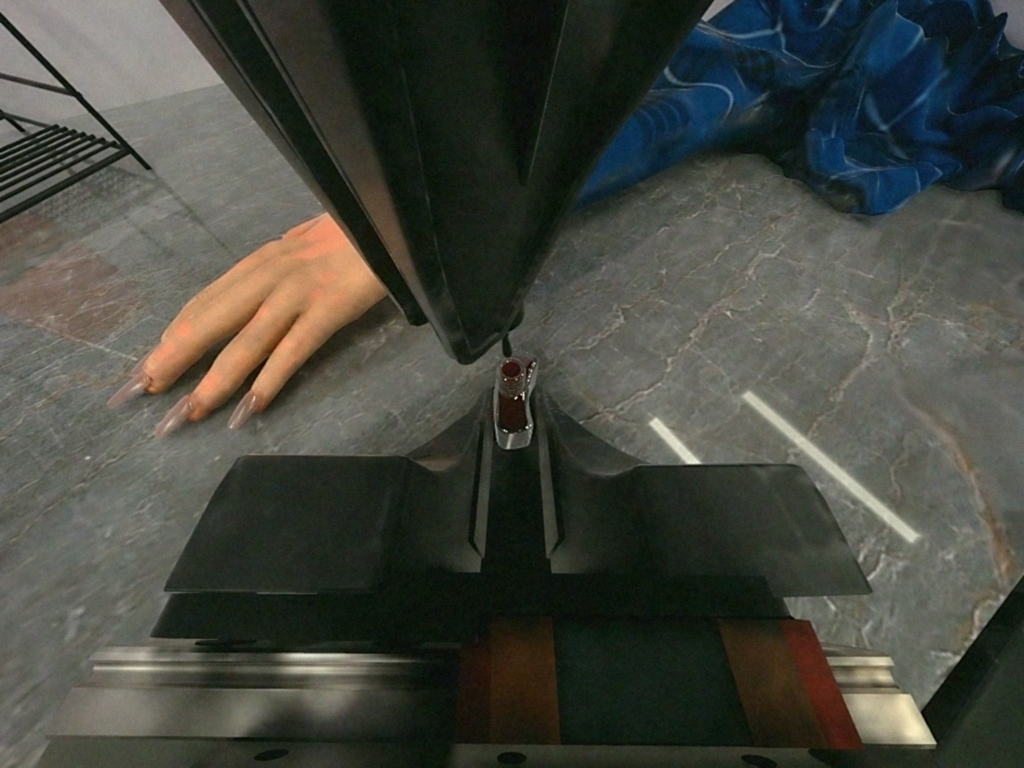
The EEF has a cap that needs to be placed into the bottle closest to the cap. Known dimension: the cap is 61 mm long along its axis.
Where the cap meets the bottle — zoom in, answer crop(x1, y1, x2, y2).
crop(460, 310, 560, 410)
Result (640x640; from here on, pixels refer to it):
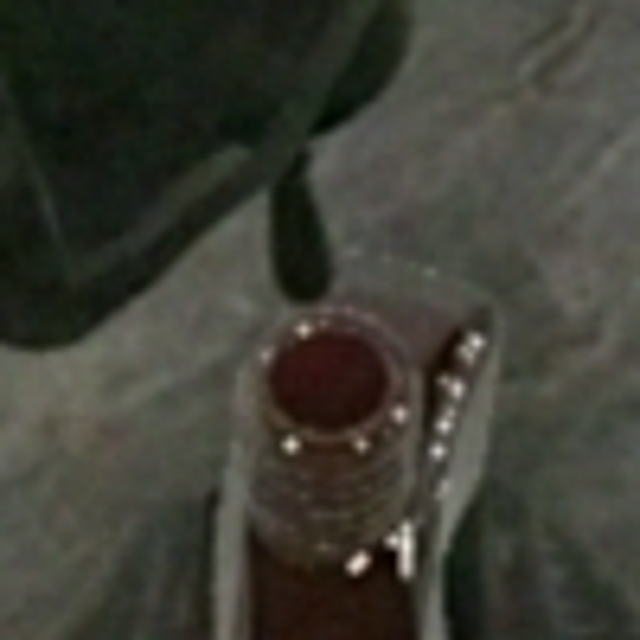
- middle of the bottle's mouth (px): (328, 379)
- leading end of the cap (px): (306, 284)
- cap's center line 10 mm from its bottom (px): (288, 190)
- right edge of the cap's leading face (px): (340, 281)
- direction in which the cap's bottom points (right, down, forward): [0.09, 0.41, 0.91]
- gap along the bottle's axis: 8.8 mm
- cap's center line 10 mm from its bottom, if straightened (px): (300, 179)
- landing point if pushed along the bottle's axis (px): (311, 363)

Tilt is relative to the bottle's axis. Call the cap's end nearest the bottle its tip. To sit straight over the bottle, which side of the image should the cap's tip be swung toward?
Left

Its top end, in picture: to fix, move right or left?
right

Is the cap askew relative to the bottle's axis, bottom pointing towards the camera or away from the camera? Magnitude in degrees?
3.5° away

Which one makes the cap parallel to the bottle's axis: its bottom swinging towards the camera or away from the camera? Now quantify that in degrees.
3.5° towards

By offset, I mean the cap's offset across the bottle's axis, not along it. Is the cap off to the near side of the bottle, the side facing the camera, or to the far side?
far

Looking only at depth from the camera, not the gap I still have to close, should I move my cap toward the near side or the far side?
Toward the near side.
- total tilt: 5.3°
